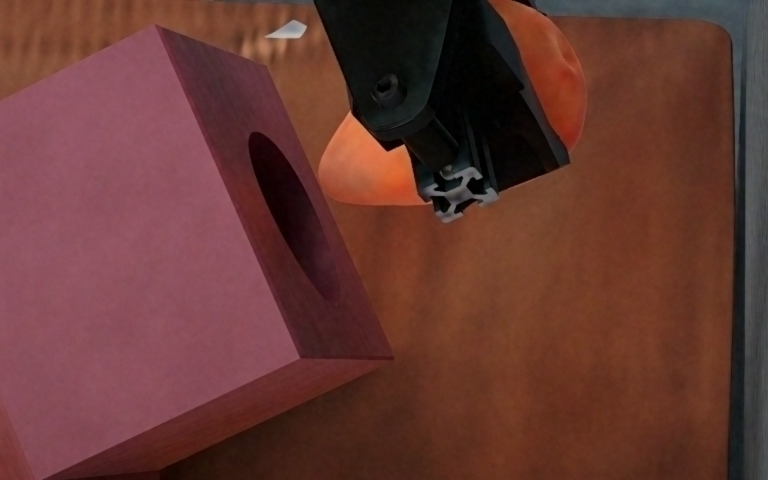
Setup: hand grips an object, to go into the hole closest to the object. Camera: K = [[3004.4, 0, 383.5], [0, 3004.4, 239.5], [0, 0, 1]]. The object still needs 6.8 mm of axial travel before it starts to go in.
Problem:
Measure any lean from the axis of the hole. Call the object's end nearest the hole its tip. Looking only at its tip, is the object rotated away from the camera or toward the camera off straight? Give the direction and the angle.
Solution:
Away from the camera, 7°
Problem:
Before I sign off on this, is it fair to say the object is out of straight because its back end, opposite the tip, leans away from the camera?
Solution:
No
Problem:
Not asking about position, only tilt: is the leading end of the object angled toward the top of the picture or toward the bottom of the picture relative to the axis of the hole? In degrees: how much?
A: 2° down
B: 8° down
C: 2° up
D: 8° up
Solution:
A
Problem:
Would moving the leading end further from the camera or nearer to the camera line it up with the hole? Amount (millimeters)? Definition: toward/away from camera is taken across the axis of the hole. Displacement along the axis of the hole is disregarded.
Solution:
2.0 mm nearer
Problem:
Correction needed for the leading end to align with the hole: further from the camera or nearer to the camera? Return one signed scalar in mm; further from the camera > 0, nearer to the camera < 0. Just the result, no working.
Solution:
-2.0
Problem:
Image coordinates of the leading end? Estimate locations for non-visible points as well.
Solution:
[323, 185]
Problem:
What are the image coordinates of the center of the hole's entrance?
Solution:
[295, 215]
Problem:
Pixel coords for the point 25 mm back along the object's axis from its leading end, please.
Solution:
[438, 124]
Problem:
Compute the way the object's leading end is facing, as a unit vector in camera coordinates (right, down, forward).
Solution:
[-0.84, 0.44, 0.31]
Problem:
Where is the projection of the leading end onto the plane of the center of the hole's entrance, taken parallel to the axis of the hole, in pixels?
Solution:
[291, 201]
